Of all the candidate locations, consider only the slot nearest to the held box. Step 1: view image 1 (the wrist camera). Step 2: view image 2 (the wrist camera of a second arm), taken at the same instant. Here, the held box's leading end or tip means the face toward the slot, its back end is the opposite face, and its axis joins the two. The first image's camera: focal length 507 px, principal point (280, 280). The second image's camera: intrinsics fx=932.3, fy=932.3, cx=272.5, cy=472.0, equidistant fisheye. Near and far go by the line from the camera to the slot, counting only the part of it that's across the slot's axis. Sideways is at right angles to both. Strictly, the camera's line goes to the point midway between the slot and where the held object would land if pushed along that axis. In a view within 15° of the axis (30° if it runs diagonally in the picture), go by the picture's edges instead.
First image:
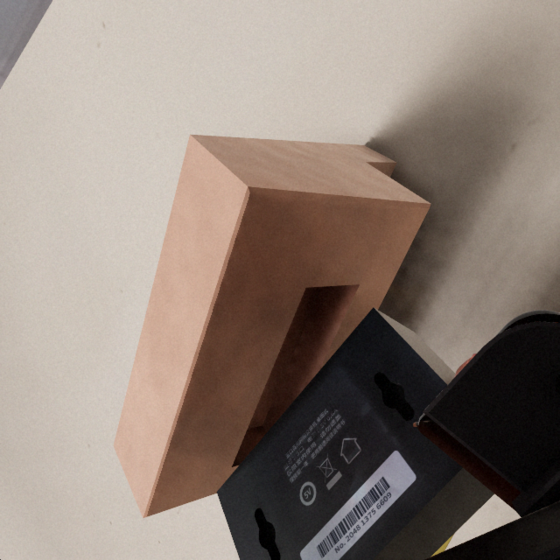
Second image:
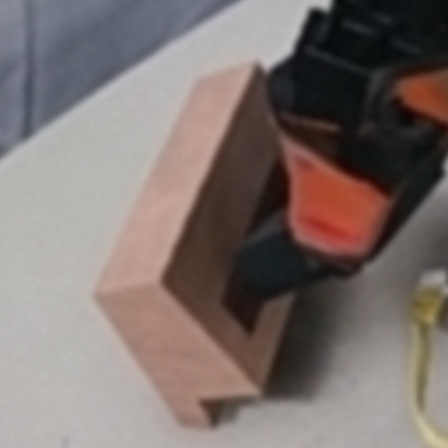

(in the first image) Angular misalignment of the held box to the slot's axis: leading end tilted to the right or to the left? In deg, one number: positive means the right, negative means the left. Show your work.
Leading end at (314, 412)
50 mm back along its center line: (398, 550)
If it were straight, that would be at (419, 547)
The difference has a component of 18.6 px to the left
At about 3.84 px/mm, that's 18.6 / 3.84 = 4.8 mm
Its back end leans asin(4.8 / 50) = 6° that way, so its leading end points to the right
So: 6

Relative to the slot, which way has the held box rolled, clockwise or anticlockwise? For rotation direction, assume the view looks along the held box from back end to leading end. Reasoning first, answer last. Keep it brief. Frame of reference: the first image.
Across its leading end, its midline runs from (241, 496) to (394, 320)
Matched to the slot, that would run from (278, 496) to (358, 309)
So it's rolled about 22° clockwise
So: clockwise

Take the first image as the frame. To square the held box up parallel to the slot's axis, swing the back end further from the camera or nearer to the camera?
further

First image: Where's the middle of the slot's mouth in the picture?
(291, 381)

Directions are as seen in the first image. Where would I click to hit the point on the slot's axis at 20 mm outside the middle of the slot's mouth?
(324, 423)

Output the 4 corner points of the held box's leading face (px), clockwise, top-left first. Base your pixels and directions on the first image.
(373, 307), (413, 331), (265, 500), (216, 491)

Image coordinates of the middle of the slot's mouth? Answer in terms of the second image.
(264, 242)

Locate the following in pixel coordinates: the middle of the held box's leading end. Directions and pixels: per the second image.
(295, 231)

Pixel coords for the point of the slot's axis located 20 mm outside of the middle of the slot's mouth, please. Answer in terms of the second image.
(305, 234)

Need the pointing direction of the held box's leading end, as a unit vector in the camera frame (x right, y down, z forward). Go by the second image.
[-0.73, 0.16, 0.67]

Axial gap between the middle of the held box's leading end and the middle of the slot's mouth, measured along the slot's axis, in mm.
15.9 mm

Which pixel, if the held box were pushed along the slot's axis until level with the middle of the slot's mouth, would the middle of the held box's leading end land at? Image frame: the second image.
(263, 237)

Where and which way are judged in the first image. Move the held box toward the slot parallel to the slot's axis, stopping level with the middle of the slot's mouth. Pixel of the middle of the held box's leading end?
(288, 380)
